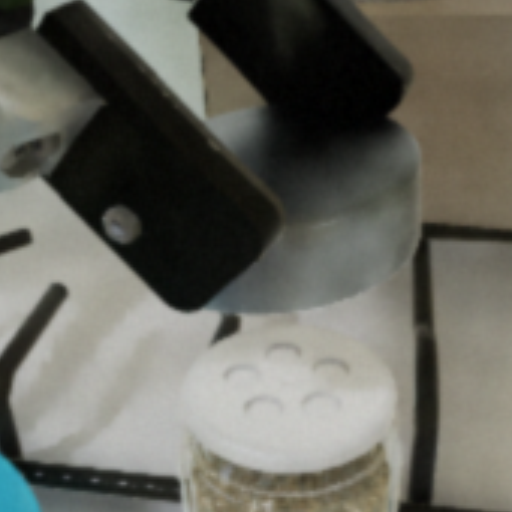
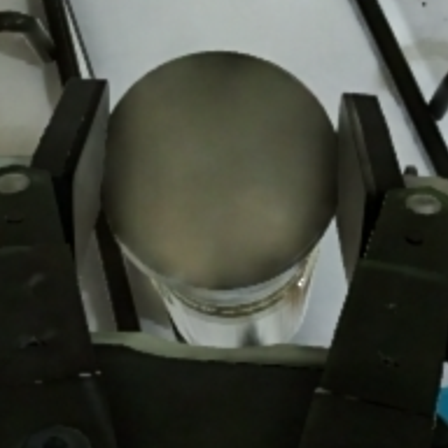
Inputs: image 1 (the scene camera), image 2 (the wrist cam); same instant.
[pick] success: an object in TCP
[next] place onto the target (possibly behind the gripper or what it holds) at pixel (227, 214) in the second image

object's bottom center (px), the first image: x=279, y=235
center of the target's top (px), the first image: x=288, y=380
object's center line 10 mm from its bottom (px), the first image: x=273, y=179
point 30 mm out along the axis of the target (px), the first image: x=286, y=234
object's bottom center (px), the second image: x=217, y=181
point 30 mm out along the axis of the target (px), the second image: x=220, y=173
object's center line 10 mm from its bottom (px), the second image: x=219, y=168
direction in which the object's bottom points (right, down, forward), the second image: [-0.04, 0.35, 0.93]
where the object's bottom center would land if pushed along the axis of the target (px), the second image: x=224, y=221
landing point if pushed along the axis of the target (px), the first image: x=282, y=377
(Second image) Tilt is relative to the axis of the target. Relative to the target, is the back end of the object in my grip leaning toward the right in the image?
Yes
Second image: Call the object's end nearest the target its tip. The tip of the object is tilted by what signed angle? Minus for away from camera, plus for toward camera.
-4°
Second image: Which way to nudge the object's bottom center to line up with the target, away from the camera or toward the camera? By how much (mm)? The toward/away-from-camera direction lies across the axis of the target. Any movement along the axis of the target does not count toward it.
away, 1.4 mm
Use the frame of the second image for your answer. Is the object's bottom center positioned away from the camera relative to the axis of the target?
no
